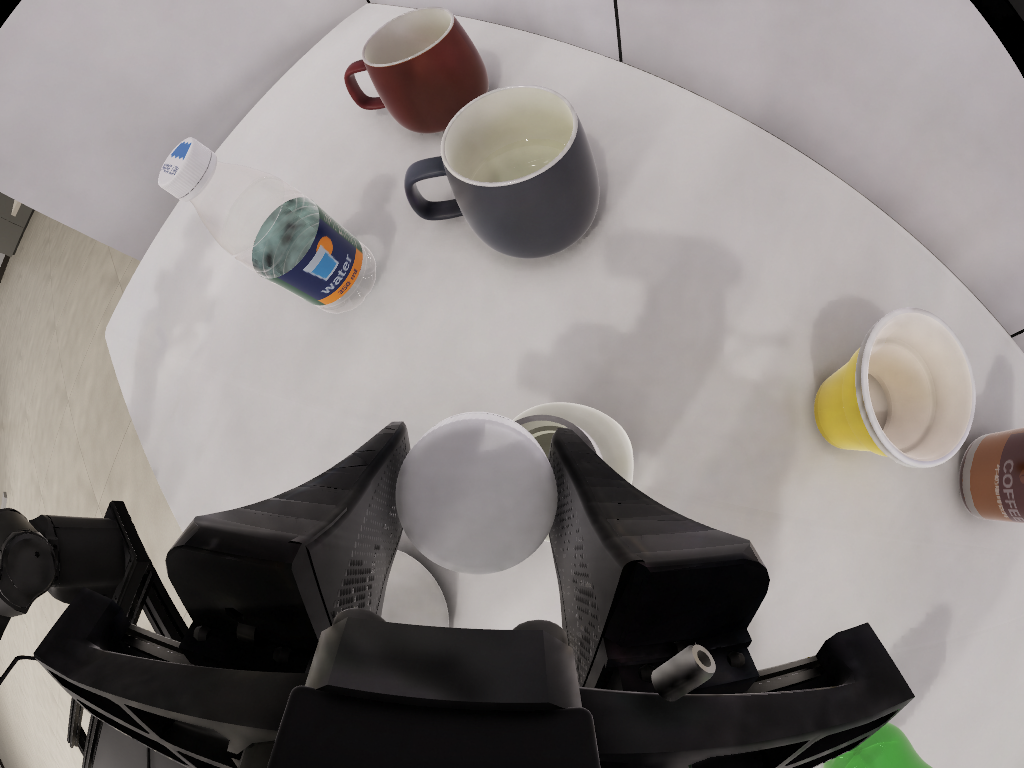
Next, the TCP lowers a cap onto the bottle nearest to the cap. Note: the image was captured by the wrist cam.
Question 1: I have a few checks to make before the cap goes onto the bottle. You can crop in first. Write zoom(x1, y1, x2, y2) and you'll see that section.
zoom(330, 290, 670, 630)
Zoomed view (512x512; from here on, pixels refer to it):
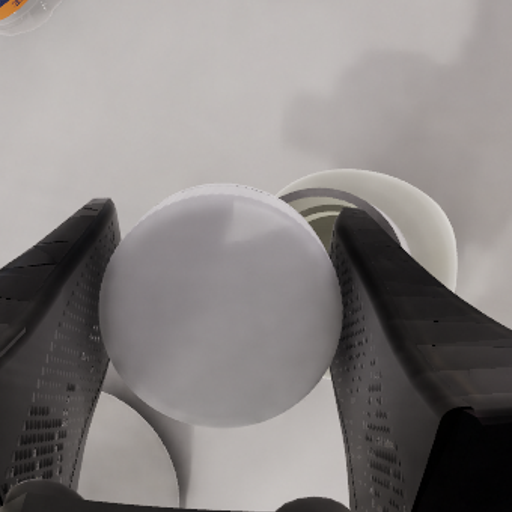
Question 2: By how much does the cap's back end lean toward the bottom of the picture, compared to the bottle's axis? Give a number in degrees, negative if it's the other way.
12
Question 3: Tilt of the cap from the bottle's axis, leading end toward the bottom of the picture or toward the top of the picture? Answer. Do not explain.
up
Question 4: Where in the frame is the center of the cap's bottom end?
(223, 292)
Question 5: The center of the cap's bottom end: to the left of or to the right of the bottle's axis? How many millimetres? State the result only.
15 mm left
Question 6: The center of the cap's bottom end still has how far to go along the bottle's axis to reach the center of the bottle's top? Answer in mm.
Unclear when looking along the axis: roughly 6 to 20 mm. A side view would help.
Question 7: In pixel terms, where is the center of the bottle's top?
(316, 276)
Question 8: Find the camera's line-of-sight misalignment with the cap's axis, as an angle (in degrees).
14
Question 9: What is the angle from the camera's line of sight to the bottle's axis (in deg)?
11
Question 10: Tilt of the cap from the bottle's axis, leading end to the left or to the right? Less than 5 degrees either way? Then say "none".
left
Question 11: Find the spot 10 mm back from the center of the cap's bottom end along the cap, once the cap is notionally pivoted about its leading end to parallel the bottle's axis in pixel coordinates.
(203, 293)
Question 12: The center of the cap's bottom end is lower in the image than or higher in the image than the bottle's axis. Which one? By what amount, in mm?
3 mm lower
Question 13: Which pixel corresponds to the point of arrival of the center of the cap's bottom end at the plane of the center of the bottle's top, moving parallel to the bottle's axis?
(237, 290)
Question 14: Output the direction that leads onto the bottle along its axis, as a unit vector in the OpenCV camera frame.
[0.25, 0.19, 0.95]
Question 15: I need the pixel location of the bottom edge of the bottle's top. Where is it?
(316, 366)
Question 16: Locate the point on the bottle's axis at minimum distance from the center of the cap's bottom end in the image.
(307, 277)
